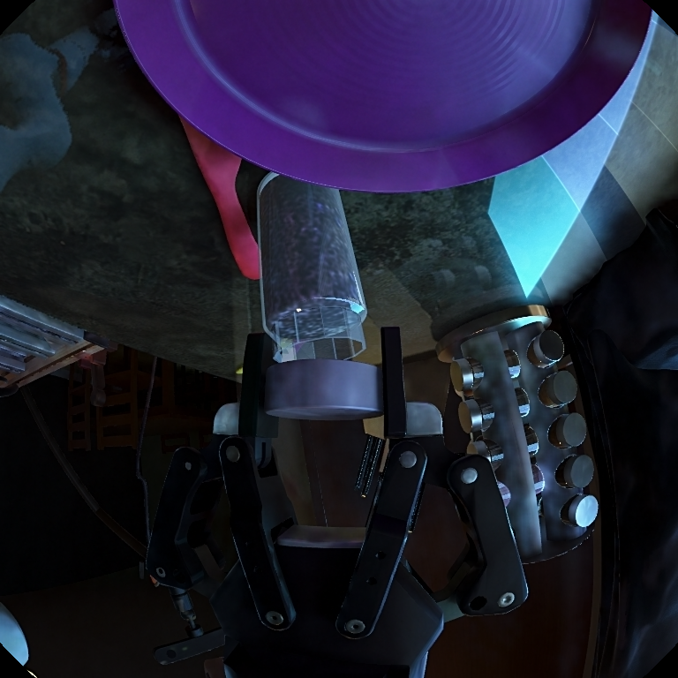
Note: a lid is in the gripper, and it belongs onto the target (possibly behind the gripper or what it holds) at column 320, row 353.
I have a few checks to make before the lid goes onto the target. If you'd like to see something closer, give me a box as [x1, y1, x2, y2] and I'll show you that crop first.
[230, 270, 420, 460]
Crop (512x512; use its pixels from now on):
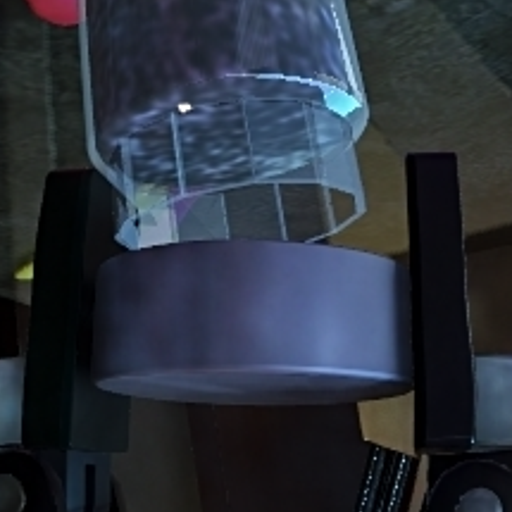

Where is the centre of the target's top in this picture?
x=241, y=226

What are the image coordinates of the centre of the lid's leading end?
x=255, y=281

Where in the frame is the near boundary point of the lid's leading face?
x=249, y=238

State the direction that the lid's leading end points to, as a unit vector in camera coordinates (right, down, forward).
[0.01, -0.94, 0.34]

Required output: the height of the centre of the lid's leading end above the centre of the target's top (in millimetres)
10

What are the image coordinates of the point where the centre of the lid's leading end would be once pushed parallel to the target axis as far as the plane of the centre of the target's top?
x=245, y=215

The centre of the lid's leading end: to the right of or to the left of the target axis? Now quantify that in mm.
1 mm right

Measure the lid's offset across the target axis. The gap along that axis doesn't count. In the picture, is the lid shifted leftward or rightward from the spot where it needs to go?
It's shifted rightward.

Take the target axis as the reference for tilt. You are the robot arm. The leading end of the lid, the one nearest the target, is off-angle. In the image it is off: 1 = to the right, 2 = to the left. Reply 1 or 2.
1

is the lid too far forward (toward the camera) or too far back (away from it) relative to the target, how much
too far forward, 5 mm

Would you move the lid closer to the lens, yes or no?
No
